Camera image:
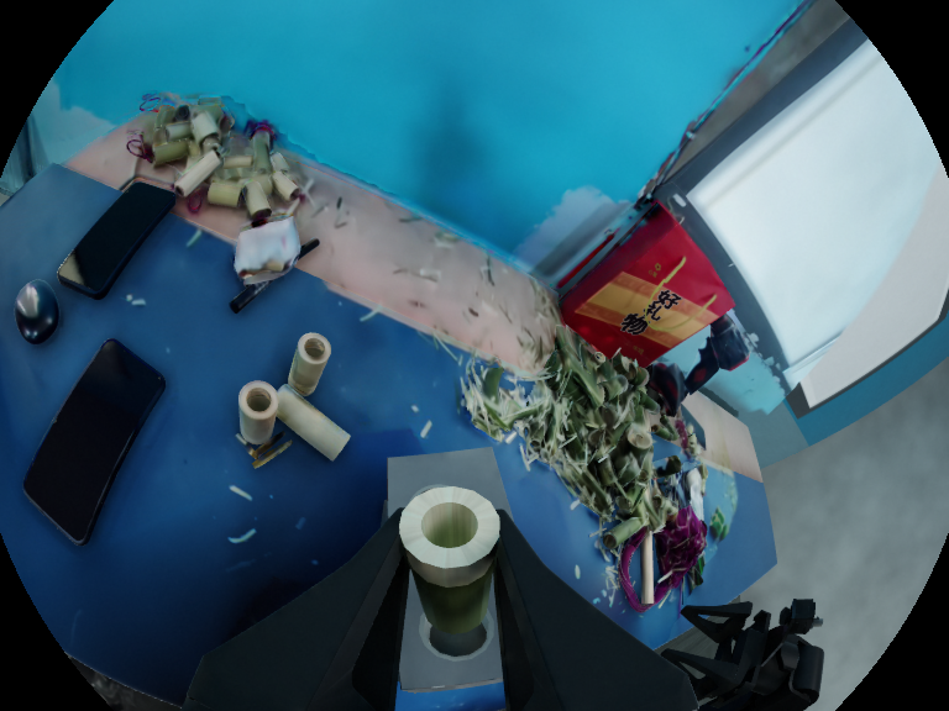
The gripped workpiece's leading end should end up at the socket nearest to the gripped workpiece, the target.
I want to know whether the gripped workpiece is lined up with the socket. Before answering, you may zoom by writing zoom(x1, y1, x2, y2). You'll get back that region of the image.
zoom(380, 480, 590, 690)
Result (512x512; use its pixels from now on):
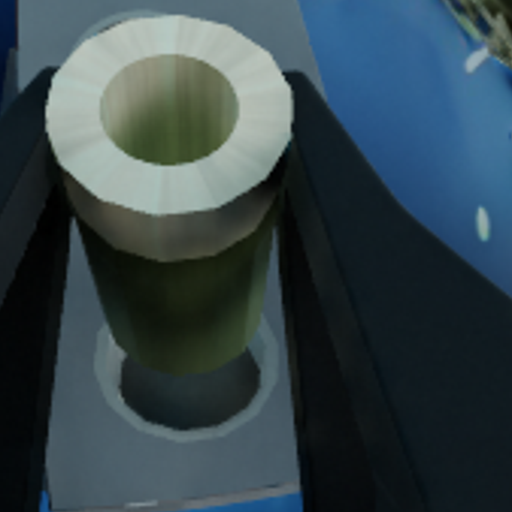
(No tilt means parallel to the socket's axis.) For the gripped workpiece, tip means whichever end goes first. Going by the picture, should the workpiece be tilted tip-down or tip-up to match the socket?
tip-up
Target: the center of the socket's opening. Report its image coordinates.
(186, 358)
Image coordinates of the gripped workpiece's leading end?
(182, 306)
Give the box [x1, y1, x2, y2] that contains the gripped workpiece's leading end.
[104, 240, 260, 376]
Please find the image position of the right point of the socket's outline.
(267, 358)
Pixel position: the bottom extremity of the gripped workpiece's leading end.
(180, 376)
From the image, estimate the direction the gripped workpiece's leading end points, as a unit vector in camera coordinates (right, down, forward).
[-0.02, 0.88, 0.48]
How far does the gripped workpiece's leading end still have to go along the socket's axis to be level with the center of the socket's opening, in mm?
Unclear from nearly end-on: about 26 to 45 mm. A side view would settle it.
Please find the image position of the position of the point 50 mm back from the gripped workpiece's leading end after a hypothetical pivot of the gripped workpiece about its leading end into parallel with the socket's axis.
(168, 196)
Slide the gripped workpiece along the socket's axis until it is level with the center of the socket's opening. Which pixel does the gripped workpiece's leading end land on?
(188, 349)
